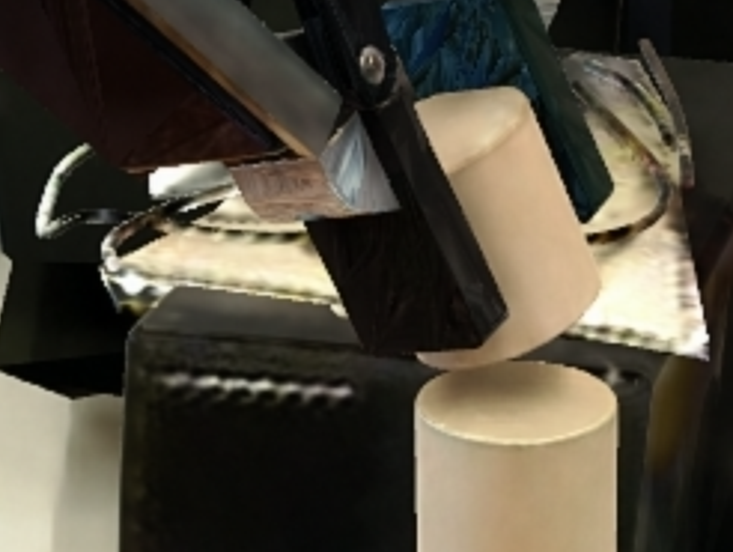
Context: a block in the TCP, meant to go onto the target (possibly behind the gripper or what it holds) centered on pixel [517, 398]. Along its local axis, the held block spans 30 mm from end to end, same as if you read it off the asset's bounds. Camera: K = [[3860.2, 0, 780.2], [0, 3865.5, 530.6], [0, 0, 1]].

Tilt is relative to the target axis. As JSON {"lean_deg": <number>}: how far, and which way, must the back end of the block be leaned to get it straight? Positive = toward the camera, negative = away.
{"lean_deg": -4}

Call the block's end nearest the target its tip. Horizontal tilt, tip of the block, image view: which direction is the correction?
Left

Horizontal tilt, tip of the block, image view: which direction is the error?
Right

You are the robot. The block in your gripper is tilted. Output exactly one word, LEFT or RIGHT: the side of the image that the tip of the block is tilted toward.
RIGHT

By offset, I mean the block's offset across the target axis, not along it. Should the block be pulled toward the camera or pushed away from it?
pulled

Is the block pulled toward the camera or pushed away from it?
pushed

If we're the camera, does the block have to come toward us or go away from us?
toward us

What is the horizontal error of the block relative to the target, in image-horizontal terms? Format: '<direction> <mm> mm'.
left 1.3 mm
